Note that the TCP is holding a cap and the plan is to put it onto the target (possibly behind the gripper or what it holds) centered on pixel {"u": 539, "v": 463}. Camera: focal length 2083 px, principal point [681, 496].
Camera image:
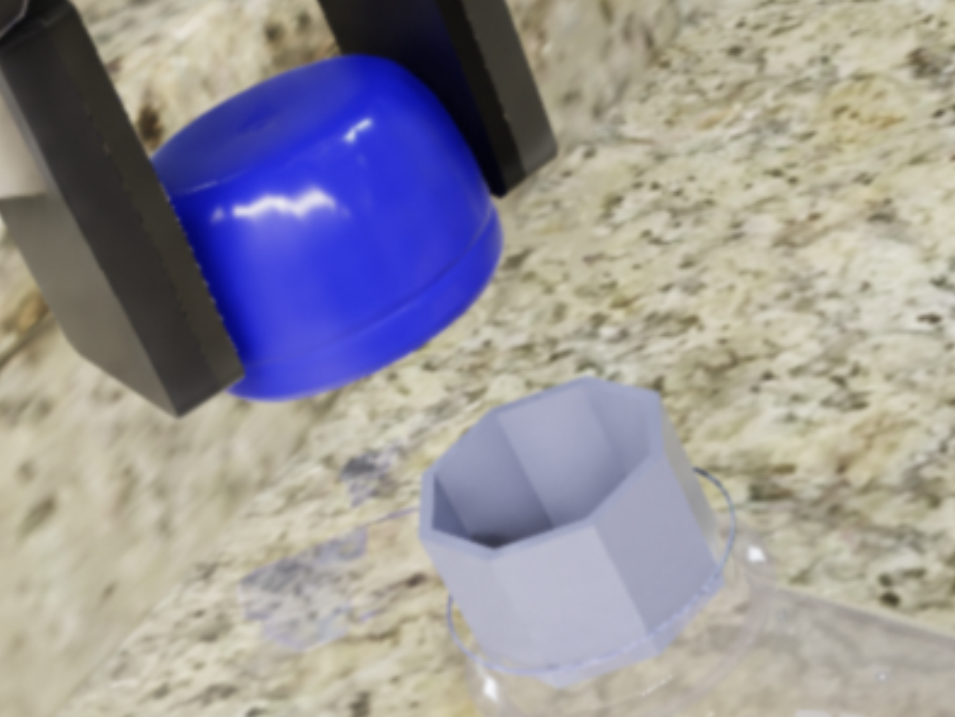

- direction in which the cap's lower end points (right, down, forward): [0.37, 0.78, 0.51]

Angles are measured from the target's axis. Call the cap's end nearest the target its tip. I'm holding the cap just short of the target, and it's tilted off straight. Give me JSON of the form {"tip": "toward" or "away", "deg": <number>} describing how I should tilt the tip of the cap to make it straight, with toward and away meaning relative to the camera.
{"tip": "away", "deg": 4}

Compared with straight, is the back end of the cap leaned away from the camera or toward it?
Away from the camera
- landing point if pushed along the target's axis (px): [433, 443]

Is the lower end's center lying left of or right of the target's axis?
left
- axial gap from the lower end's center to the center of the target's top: 16.6 mm
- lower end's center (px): [361, 310]

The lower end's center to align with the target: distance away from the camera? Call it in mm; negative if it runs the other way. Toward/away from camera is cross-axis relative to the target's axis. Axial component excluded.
-12.4

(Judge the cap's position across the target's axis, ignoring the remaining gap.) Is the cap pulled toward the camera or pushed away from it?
pushed
